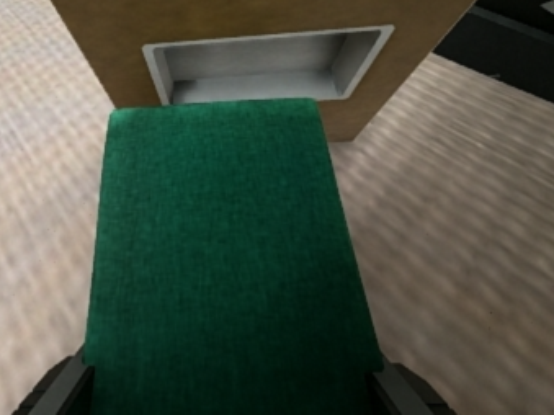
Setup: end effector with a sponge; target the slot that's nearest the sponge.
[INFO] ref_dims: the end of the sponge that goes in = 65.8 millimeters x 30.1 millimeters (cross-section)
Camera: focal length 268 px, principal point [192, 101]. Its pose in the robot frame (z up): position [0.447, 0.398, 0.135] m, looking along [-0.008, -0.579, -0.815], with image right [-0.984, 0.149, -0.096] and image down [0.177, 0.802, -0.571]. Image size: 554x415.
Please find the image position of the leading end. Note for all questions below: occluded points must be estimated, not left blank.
[210, 119]

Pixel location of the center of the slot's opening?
[258, 75]

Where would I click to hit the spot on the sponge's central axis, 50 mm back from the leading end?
[220, 284]

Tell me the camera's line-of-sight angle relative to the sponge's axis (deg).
65°

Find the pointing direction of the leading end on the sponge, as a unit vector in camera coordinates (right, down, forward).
[-0.02, -0.88, 0.48]

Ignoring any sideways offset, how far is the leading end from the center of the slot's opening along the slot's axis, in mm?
11.8 mm

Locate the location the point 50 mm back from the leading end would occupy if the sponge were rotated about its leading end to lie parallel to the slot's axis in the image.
[220, 285]

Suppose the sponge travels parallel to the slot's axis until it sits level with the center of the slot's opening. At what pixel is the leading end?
[209, 94]

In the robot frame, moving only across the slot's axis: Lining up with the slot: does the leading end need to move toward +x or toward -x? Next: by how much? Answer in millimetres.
-x, 17.7 mm

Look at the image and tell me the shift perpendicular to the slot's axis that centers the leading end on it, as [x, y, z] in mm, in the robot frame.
[-17.7, 2.5, 9.5]

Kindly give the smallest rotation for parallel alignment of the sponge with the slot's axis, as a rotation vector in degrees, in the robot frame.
[6, -1, 0]

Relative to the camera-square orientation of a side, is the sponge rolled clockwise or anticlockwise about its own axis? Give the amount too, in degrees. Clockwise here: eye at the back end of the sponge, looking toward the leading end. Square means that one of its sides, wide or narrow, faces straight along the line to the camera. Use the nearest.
anticlockwise, 2°

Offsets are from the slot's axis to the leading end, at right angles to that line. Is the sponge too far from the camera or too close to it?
Too far from the camera, by 7.7 mm.

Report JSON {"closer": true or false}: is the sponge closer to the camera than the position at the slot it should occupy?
{"closer": false}

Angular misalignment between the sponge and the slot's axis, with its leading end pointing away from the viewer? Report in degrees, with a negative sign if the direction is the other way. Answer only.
-6
